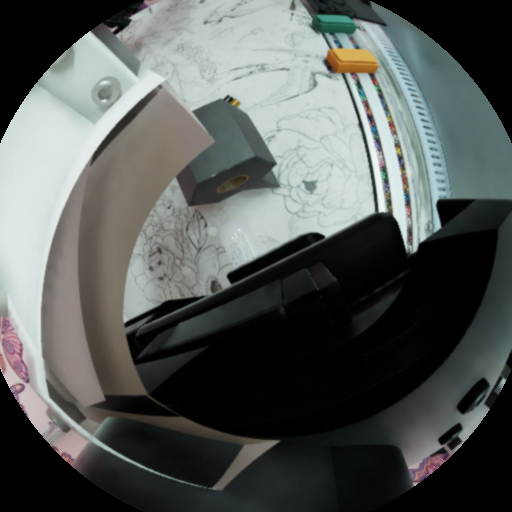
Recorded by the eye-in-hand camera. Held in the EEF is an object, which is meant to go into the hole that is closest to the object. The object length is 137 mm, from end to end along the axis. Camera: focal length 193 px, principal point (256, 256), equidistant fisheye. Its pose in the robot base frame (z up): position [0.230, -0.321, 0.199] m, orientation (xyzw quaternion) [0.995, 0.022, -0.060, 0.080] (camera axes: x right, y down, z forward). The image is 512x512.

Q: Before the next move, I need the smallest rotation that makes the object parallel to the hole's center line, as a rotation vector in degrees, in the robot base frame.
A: [4, 2, -2]
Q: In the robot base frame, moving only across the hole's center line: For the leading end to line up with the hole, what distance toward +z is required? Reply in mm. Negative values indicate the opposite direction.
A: -8
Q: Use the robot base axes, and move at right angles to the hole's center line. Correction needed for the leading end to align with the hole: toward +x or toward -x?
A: +x
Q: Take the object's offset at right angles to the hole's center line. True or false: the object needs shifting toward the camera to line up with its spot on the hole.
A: False
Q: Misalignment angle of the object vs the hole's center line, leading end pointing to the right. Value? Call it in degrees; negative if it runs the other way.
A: -1
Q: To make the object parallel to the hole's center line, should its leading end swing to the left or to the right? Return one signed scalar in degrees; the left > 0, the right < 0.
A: -1
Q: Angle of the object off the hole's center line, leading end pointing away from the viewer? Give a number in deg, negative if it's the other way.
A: 4
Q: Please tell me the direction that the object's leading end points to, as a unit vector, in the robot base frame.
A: [-0.50, 0.87, -0.07]
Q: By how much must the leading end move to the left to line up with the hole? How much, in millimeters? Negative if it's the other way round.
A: -11
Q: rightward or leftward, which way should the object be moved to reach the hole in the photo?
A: rightward
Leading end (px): (229, 222)
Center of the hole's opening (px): (232, 184)
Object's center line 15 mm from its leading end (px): (241, 245)
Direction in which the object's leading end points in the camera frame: [-0.45, -0.89, -0.01]
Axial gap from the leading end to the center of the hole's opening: 22 mm
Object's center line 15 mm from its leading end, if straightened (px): (240, 246)
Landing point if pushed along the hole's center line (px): (213, 189)
